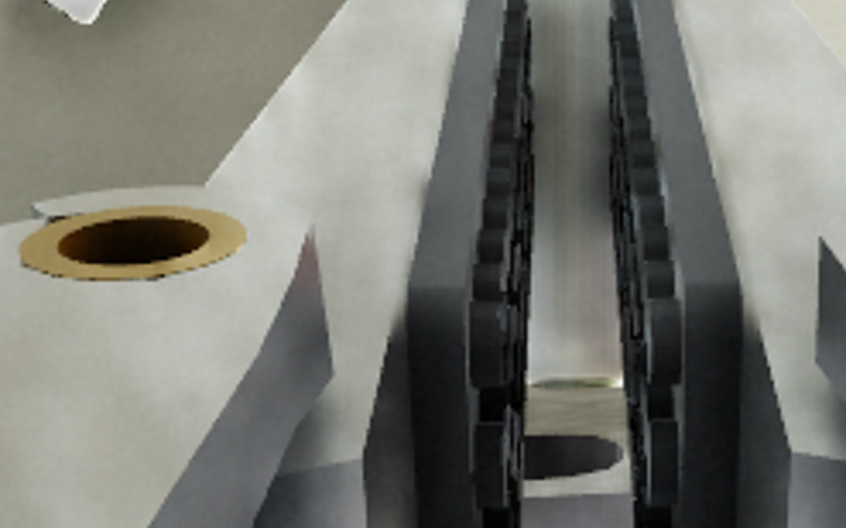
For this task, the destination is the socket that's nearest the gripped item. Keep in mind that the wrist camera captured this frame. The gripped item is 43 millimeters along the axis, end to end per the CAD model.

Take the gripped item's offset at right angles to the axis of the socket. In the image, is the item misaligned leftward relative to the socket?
No
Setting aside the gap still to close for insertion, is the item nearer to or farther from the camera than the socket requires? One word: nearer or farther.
farther
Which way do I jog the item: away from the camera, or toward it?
toward
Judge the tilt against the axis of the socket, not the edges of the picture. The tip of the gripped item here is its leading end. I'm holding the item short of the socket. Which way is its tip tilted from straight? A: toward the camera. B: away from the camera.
A
